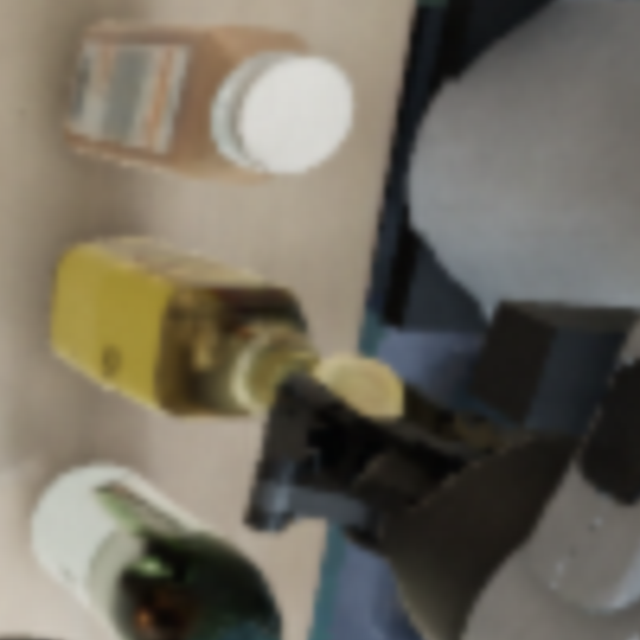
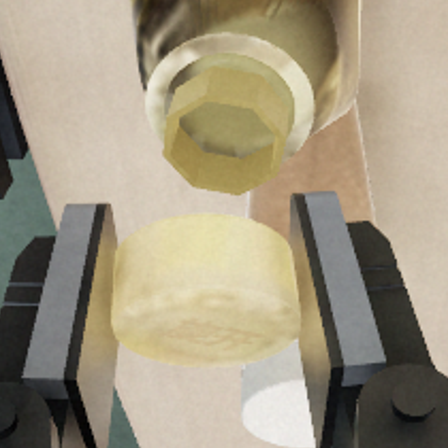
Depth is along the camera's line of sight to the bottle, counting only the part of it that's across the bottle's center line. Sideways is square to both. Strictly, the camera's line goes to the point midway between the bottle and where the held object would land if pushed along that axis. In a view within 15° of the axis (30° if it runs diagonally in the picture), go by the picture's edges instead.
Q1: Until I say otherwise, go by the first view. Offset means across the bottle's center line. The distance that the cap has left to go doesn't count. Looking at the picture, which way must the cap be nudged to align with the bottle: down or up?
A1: Down
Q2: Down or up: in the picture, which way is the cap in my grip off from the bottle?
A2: up
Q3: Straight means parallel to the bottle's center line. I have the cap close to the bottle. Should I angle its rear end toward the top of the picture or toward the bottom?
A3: Bottom
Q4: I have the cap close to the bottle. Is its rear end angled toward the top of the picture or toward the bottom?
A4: Top
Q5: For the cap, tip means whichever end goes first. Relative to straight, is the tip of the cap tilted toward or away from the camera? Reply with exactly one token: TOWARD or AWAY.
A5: AWAY
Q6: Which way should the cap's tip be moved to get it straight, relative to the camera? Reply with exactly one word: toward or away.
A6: toward
